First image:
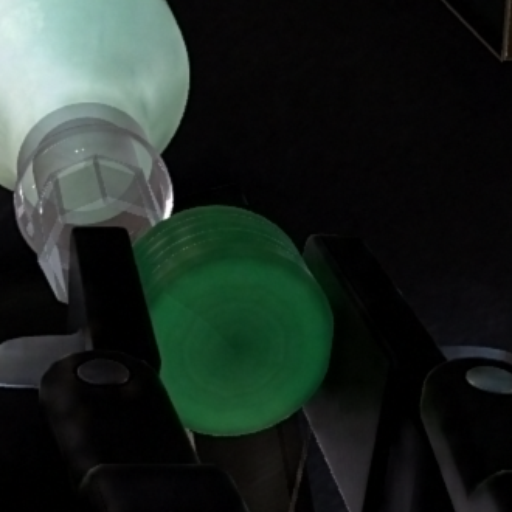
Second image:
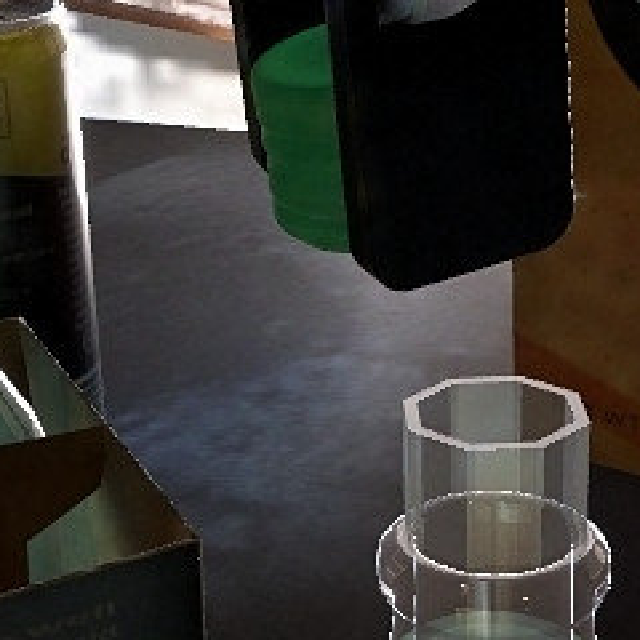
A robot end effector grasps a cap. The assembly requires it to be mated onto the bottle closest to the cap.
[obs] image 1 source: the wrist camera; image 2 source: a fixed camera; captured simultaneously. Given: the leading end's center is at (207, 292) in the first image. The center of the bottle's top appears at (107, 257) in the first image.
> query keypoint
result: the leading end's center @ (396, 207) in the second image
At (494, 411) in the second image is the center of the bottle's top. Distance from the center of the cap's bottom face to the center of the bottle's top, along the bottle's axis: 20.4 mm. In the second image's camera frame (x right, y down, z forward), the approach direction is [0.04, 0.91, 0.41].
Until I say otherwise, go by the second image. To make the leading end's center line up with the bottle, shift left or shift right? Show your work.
Leading end at (396, 207), bottle at (494, 411)
Gap along the axis ≈ 20.4 mm
Pushed straight on, it lands at (399, 386)
Its miss has a component of 95.0 px left
Scale that way ≈ 9.33 px/mm
Offset = 95.0 / 9.33 = 10.2 mm
Answer: Right
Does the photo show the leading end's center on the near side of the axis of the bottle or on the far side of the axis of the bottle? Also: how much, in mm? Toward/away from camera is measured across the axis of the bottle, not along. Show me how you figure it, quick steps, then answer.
The second image: leading end at (396, 207), bottle at (494, 411)
The first image: leading end at (207, 292), bottle at (107, 257)
Let g be the gap along the axis, d the offset away from the second image's camera, and s the offset to the right in the second image
s ≈ -10.2 mm
In the second image it looks 21.3 mm out along the axis: 0.92 g + 0.4 d + 0.01 s = 21.3
In the first image it looks 11.8 mm across the axis (right is positive): 0.77 d - 0.64 s = 11.8
Solving: g = 20.3 mm, d = 6.8 mm
Answer: 6.8 mm to the far side
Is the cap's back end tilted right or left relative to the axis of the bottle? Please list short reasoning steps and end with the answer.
Leading end at (396, 207)
10 mm back along its center line: (381, 118)
If it were straight, that would be at (395, 114)
The difference has a component of 13.8 px left
At about 9.76 px/mm, that's 13.8 / 9.76 = 1.4 mm
Its back end leans asin(1.4 / 10) = 8° that way, so its leading end points right
Answer: Left
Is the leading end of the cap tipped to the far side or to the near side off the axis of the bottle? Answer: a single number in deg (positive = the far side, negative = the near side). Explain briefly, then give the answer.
If it were straight, the cap would be seen about 73° from end-on
It's seen about 67° from end-on
Its back end leans 73 - 67 = 6° to the near side, so its leading end points to the far side
Answer: 6
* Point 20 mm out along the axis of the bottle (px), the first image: (125, 331)
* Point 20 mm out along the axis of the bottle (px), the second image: (495, 230)
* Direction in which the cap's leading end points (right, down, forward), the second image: [0.19, 0.86, 0.48]
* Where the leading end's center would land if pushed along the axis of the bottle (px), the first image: (180, 218)
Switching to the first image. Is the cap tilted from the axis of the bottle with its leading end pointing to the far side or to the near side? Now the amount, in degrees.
10 deg to the far side
